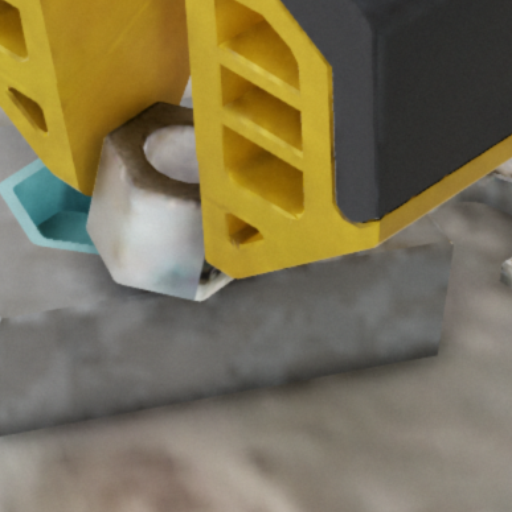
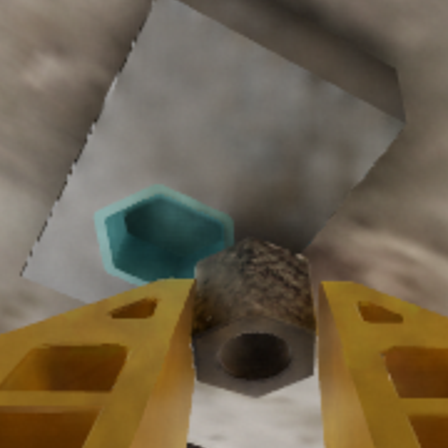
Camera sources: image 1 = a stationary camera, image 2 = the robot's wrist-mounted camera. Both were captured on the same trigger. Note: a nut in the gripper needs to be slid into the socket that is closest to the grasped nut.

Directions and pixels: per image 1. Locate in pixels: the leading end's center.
(169, 245)
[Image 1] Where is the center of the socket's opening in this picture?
(99, 200)
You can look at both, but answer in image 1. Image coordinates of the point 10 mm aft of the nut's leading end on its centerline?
(183, 179)
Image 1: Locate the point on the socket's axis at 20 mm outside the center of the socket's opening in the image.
(112, 60)
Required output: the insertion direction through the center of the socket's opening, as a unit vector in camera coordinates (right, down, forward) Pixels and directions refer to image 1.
[-0.09, 0.84, 0.53]
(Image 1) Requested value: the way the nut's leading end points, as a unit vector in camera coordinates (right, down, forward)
[-0.17, 0.79, 0.59]
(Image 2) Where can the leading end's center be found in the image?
(253, 283)
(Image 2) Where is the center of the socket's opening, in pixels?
(166, 245)
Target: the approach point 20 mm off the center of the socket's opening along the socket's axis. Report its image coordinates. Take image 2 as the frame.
(136, 349)
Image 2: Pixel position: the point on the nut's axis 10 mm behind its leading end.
(254, 334)
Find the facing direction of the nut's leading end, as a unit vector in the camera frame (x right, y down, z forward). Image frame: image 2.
[-0.06, -0.57, 0.82]
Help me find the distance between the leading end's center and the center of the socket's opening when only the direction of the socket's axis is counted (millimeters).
2.9 mm
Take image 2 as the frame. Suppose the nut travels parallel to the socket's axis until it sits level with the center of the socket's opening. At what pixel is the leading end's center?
(254, 270)
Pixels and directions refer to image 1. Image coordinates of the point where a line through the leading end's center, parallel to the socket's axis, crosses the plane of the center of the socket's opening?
(166, 265)
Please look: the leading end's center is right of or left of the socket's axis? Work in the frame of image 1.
Right
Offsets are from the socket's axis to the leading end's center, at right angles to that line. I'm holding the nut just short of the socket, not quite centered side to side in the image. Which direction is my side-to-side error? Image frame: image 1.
Rightward.
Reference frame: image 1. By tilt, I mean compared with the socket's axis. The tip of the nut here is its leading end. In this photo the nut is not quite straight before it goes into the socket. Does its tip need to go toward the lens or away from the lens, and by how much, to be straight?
Toward the lens, 4°
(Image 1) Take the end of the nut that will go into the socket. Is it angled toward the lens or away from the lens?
Away from the lens
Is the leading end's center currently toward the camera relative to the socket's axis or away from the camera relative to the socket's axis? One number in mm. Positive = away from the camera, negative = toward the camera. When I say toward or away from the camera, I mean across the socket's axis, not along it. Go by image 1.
-11.8
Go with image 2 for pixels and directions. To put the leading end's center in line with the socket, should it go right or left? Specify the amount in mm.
Left, 14.5 mm
